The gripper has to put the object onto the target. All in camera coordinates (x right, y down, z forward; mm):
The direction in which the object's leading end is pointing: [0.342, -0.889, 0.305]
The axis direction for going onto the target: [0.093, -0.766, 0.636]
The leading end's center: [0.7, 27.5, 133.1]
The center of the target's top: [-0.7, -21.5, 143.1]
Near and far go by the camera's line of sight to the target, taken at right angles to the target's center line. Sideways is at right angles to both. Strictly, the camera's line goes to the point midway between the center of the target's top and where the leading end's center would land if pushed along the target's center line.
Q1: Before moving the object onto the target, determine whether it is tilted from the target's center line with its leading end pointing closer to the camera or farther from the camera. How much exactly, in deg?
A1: 21° closer
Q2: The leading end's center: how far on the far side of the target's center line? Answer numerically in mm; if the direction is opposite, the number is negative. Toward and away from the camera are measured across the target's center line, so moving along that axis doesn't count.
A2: 23.1
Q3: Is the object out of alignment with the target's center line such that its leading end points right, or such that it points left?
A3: Right
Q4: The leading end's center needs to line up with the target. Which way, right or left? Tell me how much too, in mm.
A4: 7.2 mm left
